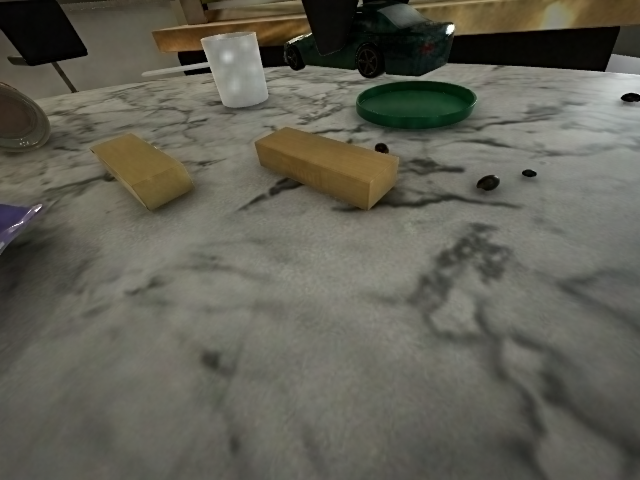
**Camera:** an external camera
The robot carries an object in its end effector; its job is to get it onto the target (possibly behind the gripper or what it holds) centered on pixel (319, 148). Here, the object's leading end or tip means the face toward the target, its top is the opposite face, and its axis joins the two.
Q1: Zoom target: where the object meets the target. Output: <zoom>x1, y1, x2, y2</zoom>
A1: <zoom>180, 0, 500, 320</zoom>
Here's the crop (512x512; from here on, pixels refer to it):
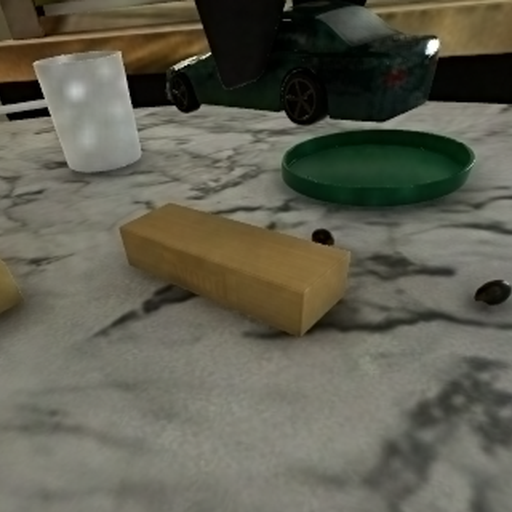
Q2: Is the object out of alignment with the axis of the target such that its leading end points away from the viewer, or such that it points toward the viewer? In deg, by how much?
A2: 0 degrees
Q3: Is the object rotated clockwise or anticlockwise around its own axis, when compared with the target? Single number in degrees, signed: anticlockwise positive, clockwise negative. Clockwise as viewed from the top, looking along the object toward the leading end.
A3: -6
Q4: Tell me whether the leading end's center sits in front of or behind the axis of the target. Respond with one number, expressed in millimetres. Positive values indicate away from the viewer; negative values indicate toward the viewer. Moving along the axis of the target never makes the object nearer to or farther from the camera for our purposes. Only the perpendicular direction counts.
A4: +8.8
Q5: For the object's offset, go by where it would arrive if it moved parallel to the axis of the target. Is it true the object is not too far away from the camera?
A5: No
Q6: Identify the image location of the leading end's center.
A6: [265, 108]
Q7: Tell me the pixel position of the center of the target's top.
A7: [222, 237]
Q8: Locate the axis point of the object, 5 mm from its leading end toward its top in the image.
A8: [265, 84]
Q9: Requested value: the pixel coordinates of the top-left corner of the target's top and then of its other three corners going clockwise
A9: [116, 227], [169, 201], [353, 251], [303, 293]
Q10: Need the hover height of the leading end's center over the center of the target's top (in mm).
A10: 30.9
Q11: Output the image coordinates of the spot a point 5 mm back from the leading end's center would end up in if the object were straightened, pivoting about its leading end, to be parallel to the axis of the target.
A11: [265, 84]
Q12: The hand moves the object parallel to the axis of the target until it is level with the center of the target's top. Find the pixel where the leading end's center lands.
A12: [265, 222]
